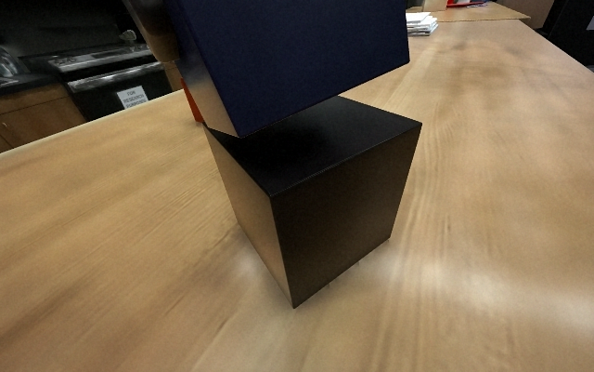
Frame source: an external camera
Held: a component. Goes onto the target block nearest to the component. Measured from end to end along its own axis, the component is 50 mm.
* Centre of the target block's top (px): (301, 121)
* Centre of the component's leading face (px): (291, 101)
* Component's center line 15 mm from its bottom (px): (274, 49)
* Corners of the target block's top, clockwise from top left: (199, 121), (315, 87), (425, 122), (269, 197)
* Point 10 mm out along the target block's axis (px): (299, 96)
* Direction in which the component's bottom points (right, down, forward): [0.32, 0.84, 0.43]
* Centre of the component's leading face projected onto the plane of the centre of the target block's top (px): (294, 139)
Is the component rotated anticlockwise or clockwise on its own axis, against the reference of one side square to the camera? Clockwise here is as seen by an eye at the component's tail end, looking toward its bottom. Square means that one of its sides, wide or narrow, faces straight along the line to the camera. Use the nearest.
Anticlockwise
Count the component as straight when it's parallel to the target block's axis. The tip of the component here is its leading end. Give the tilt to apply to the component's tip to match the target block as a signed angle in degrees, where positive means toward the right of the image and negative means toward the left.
-14°
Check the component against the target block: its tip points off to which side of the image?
Right
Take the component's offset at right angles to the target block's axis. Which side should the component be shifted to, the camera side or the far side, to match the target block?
The far side, 15.2 mm.
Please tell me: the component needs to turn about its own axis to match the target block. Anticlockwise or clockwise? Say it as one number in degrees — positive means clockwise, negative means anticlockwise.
-3
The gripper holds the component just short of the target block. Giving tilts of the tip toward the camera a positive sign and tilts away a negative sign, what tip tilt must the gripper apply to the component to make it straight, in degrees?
-12°
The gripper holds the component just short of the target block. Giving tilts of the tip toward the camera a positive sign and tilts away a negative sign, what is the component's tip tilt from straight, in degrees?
+12°
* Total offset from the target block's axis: 15.5 mm
